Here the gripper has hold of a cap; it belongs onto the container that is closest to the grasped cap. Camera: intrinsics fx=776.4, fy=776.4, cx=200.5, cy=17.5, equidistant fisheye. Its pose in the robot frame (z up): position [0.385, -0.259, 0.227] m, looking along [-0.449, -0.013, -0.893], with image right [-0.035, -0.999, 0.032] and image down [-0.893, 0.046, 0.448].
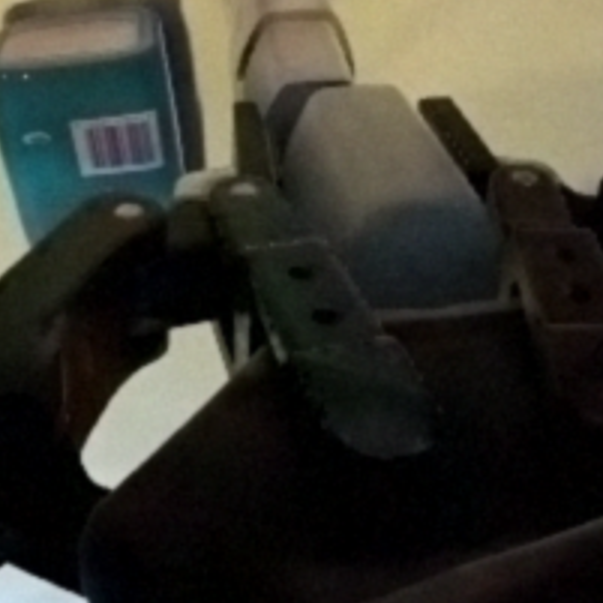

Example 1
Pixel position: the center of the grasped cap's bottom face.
(350, 192)

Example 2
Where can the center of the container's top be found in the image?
(312, 162)

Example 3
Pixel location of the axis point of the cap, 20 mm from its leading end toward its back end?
(375, 248)

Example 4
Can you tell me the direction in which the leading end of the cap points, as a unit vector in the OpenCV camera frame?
[-0.04, -0.28, 0.96]

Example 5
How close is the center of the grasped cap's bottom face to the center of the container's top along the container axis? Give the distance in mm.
13 mm

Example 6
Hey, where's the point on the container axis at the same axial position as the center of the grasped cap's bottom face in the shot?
(321, 201)

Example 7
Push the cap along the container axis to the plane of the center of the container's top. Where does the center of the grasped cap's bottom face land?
(339, 154)

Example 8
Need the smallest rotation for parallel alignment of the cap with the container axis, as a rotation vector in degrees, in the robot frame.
[-1, -10, 0]

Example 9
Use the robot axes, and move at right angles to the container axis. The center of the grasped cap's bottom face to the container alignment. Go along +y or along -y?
+y

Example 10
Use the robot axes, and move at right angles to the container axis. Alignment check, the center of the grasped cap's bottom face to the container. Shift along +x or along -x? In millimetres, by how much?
2 mm -x

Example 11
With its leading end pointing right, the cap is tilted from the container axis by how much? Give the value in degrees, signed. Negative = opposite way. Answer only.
-3

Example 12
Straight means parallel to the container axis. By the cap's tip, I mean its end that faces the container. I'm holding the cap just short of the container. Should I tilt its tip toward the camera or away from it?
Toward the camera.

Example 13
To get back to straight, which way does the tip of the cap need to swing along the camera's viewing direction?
Toward the camera
